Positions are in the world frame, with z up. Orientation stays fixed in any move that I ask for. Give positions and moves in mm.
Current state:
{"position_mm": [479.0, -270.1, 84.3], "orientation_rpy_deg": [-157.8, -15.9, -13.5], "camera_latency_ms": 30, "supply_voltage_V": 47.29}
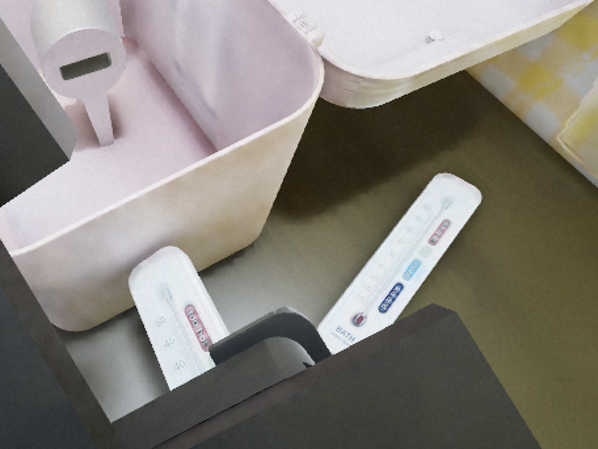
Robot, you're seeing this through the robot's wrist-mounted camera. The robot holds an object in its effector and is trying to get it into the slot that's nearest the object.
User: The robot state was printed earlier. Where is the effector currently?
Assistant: [479.0, -270.1, 84.3]
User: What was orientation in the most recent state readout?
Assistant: [-157.8, -15.9, -13.5]
